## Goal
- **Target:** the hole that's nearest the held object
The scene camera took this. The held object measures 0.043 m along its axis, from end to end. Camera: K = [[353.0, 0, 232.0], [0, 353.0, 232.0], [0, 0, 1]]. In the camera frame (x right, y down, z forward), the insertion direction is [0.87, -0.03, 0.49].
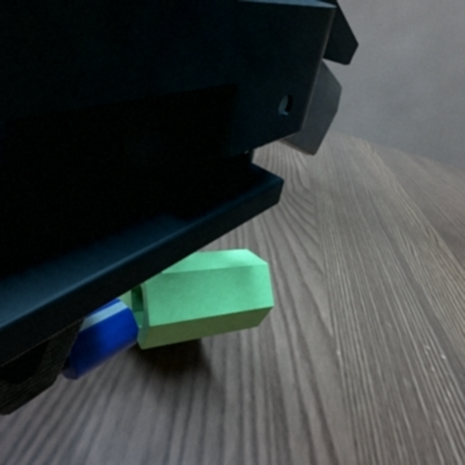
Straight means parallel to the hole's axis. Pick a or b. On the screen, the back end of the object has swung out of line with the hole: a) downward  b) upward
a

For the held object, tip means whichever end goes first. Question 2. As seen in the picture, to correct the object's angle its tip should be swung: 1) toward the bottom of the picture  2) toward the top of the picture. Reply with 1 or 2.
1

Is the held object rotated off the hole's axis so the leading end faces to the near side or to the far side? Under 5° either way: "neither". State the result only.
Far side

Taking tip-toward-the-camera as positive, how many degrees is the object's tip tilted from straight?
-19 degrees
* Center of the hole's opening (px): (137, 302)
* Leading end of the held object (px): (122, 321)
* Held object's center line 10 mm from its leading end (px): (97, 334)
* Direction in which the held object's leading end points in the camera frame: [0.60, -0.26, 0.76]
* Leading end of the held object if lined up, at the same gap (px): (121, 304)
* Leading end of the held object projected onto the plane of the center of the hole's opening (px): (138, 319)
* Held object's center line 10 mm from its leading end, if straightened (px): (92, 325)
